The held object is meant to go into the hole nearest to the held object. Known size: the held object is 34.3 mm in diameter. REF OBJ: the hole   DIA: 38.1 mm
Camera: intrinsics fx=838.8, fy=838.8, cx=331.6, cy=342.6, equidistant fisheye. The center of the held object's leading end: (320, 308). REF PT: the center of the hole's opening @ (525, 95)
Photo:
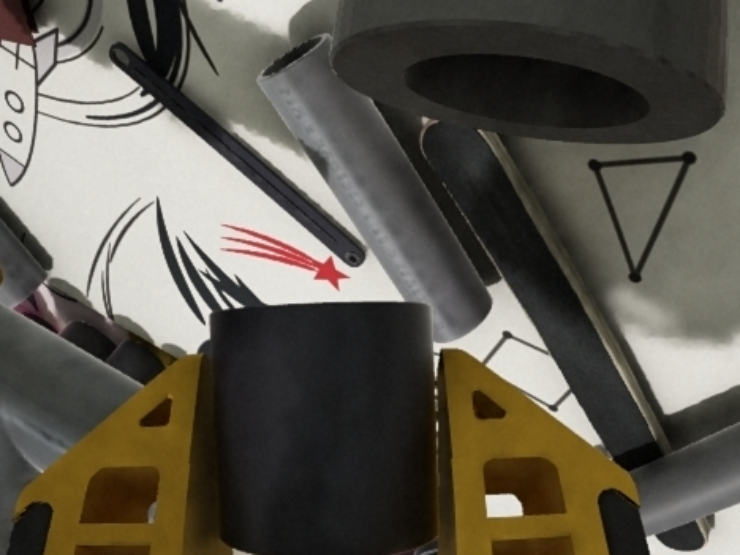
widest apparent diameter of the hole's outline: 248 px
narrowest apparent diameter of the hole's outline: 67 px
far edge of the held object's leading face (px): (330, 313)
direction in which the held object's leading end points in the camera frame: [-0.04, -1.00, 0.01]
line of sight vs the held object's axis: 87°
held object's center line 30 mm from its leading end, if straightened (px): (293, 497)
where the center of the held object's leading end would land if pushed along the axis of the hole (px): (354, 76)
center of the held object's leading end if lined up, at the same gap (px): (493, 335)
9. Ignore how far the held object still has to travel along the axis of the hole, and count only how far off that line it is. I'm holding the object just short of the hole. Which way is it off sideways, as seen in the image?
Left.
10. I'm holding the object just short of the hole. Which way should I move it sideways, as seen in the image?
Right.
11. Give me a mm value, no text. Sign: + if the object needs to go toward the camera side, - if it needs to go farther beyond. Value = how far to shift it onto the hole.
3.2
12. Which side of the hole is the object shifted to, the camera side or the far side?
The far side, 3.2 mm.
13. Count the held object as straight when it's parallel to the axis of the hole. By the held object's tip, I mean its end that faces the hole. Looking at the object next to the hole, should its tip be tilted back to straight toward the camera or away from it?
Its tip should be tilted back toward the camera.
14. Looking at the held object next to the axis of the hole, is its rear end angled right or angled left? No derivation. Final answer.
right
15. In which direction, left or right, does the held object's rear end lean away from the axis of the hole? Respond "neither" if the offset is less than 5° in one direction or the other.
right
